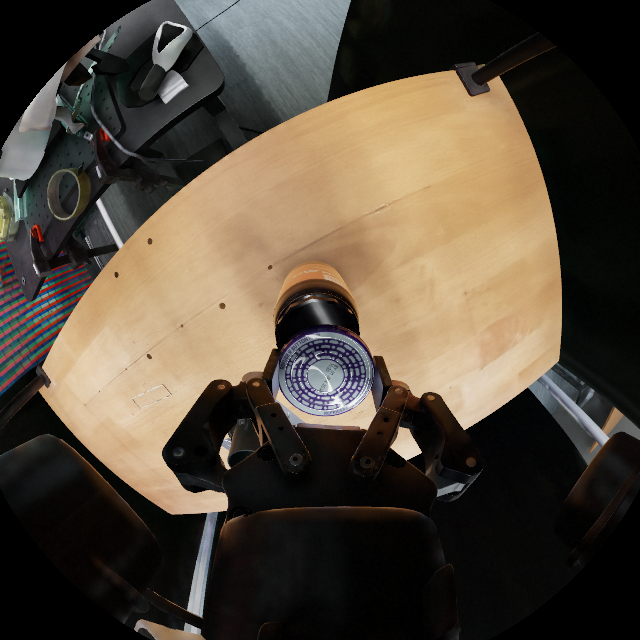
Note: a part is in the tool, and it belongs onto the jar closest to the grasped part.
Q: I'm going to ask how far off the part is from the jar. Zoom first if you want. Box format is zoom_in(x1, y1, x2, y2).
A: zoom_in(230, 220, 450, 440)
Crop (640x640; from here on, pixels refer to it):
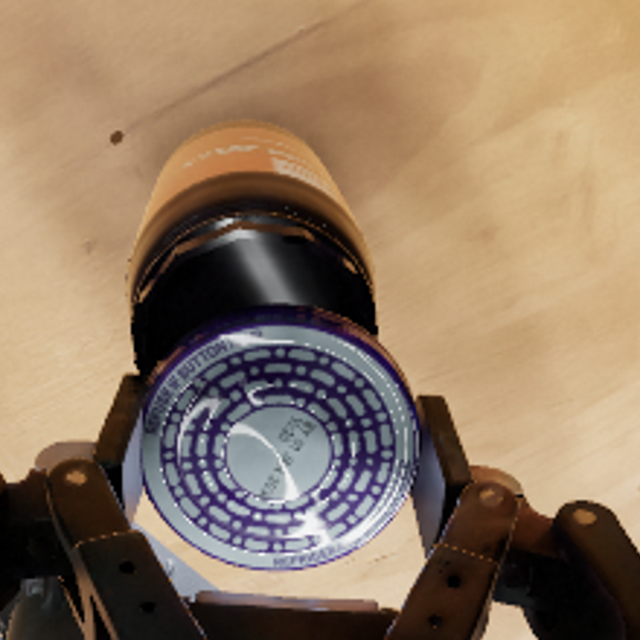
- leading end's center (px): (277, 438)
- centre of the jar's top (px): (256, 347)
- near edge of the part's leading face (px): (263, 303)
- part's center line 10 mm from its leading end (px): (278, 457)
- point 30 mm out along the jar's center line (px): (262, 413)
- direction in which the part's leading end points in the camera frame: [0.01, -0.24, 0.97]
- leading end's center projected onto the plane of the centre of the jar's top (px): (274, 411)
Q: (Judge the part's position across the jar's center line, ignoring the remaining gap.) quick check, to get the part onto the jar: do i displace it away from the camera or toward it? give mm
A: toward the camera, 18.7 mm
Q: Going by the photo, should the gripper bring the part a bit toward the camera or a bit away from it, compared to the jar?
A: A bit toward the camera, 18.7 mm.
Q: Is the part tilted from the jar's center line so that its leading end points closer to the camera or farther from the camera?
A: farther
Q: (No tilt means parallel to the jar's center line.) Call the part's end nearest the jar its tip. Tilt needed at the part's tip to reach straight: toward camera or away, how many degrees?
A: Toward, 8.7°
